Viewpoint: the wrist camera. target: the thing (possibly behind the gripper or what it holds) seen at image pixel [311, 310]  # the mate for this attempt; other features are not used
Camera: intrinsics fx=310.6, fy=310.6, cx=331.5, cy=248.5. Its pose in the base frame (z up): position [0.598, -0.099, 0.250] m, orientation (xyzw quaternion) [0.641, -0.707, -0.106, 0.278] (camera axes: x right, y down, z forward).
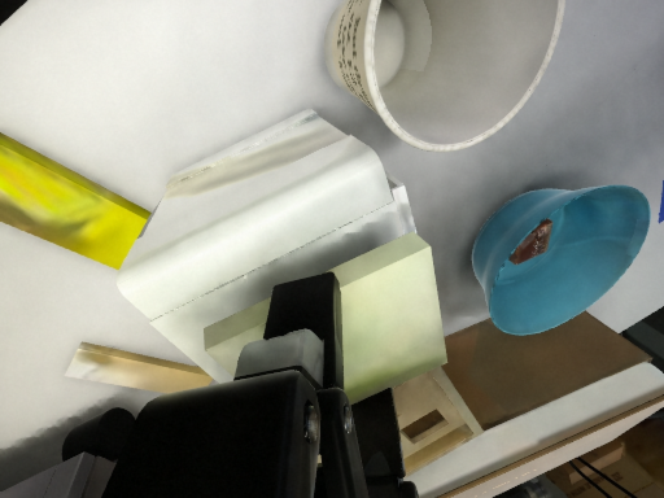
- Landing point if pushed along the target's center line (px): [326, 302]
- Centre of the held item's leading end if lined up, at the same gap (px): [322, 347]

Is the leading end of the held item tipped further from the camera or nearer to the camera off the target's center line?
Nearer

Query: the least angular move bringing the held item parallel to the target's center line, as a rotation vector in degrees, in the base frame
[0, 5, 0]

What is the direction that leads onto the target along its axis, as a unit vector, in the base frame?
[0.00, 0.00, -1.00]
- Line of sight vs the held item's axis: 55°

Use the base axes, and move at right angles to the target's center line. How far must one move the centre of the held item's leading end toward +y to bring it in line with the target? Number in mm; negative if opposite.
7.4
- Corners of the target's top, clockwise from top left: [140, 316], [405, 185], [437, 306], [241, 403]
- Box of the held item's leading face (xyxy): [196, 230, 439, 412]
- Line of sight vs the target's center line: 44°
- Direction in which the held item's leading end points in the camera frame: [-0.25, -0.58, 0.78]

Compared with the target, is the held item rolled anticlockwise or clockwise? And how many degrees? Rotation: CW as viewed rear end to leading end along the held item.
0°

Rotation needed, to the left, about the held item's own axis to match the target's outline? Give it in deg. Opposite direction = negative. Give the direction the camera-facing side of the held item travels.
0

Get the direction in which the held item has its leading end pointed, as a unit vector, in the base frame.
[0.08, 0.00, -1.00]

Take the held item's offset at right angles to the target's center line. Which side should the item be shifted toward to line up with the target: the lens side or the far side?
the far side

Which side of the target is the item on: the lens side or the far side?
the lens side

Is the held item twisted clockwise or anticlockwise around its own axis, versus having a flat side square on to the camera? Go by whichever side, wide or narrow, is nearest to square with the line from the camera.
Anticlockwise

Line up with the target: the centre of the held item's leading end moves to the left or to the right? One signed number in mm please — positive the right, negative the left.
-7.8

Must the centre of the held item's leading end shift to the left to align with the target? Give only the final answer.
Yes
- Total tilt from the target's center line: 5°
